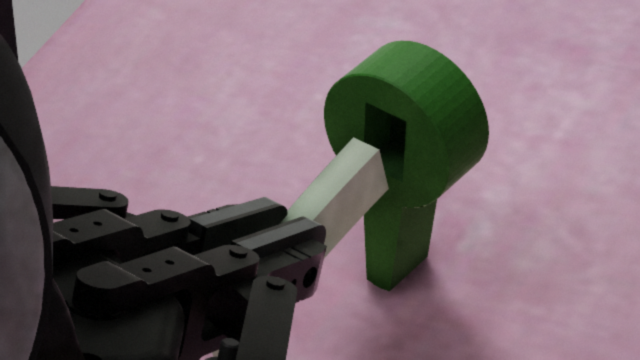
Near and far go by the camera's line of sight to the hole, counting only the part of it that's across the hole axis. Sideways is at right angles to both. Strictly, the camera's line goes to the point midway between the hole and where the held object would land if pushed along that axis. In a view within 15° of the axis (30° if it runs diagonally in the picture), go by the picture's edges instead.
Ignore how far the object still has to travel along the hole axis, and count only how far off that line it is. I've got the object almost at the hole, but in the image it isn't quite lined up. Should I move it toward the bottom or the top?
top
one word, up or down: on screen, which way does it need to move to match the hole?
up
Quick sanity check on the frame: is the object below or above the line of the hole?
Below
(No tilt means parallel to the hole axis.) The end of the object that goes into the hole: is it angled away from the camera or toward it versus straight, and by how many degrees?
Toward the camera, 12.9°
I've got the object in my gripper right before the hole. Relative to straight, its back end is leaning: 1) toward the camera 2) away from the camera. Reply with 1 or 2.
2
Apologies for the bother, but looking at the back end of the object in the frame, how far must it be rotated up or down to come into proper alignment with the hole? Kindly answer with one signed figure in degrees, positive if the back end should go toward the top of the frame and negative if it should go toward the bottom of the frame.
+8.5°
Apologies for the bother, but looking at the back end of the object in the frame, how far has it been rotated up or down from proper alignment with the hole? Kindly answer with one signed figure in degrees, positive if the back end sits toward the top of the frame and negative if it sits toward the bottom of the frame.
-8.5°
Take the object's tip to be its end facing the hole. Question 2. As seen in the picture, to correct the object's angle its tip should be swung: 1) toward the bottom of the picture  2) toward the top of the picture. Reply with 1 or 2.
1
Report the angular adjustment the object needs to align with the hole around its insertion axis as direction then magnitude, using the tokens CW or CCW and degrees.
CW 2.2
